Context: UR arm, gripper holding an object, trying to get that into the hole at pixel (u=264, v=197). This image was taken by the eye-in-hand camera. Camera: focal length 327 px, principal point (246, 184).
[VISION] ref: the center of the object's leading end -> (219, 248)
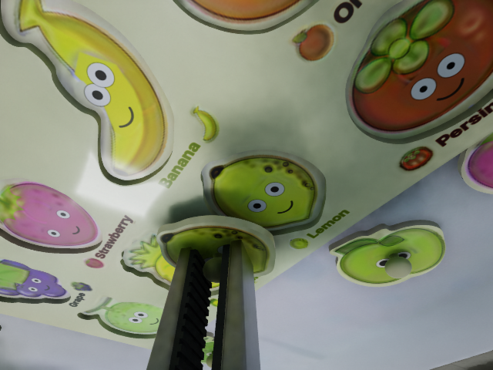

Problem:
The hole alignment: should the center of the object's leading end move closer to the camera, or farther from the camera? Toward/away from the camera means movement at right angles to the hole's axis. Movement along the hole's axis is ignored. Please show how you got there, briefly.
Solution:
Leading end at (219, 248), hole at (264, 197)
Gap along the axis ≈ 9.9 mm
Pushed straight in, it lands at (220, 231)
Its miss has a component of 34.3 px farther from the camera
Scale that way ≈ 1.5 px/mm
Offset = 34.3 / 1.5 = 22.9 mm
=> closer

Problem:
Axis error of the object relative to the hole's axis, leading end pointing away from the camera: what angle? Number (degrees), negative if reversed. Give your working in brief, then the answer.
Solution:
Leading end at (219, 248)
10 mm back along its center line: (217, 269)
If it were straight, that would be at (217, 268)
The difference has a component of 1.1 px farther from the camera
At about 1.3 px/mm, that's 1.1 / 1.3 = 0.8 mm
Its rear end leans asin(0.8 / 10) = 5° that way, so its leading end points closer to the camera
=> -5

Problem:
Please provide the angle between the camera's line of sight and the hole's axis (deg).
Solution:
46
